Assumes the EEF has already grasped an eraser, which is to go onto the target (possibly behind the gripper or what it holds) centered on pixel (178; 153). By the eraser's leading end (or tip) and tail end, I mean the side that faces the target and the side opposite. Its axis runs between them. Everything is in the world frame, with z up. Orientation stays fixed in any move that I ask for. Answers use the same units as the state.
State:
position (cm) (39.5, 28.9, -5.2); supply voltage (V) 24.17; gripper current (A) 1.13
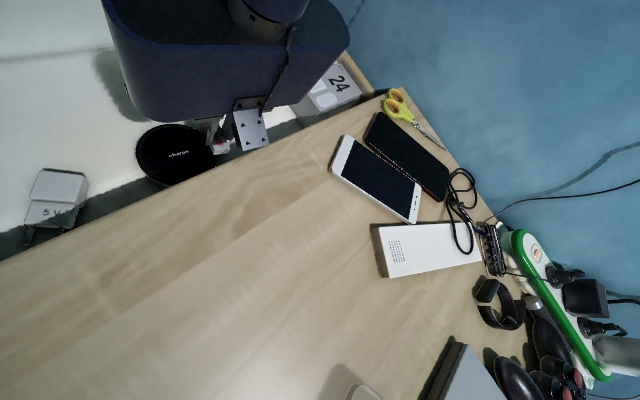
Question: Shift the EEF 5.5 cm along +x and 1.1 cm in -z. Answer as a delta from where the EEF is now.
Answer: (5.5, 0.0, -1.1)
